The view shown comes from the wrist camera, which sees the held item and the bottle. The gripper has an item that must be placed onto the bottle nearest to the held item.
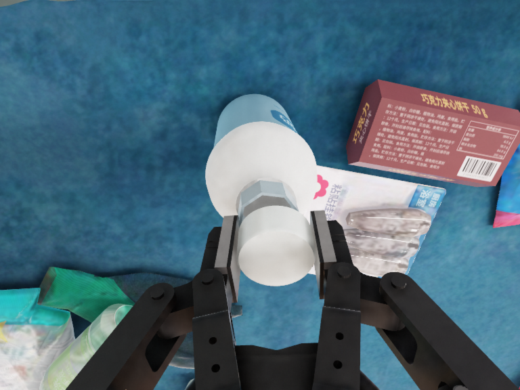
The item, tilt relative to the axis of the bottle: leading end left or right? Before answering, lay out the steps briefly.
Leading end at [275, 235]
10 mm back along its center line: [275, 249]
If it were straight, that would be at [277, 247]
The difference has a component of 1.8 px left
At about 2.14 px/mm, that's 1.8 / 2.14 = 0.8 mm
Its rear end leans asin(0.8 / 10) = 5° that way, so its leading end points right
Answer: right

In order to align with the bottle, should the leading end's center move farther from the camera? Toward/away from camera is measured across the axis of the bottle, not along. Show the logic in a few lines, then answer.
Leading end at [275, 235], bottle at [268, 219]
Gap along the axis ≈ 2.9 mm
Pushed straight on, it lands at [274, 231]
Its miss has a component of 13.2 px farther from the camera
Scale that way ≈ 1.71 px/mm
Offset = 13.2 / 1.71 = 7.7 mm
Answer: no

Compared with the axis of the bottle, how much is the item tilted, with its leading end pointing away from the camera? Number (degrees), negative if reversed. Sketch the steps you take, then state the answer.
If it were straight, the item would be seen about 34° from end-on
It's seen about 41° from end-on
Its rear end leans 41 - 34 = 7° farther from the camera, so its leading end points closer to the camera
Answer: -7

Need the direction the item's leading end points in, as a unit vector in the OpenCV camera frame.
[0.00, -0.56, 0.83]
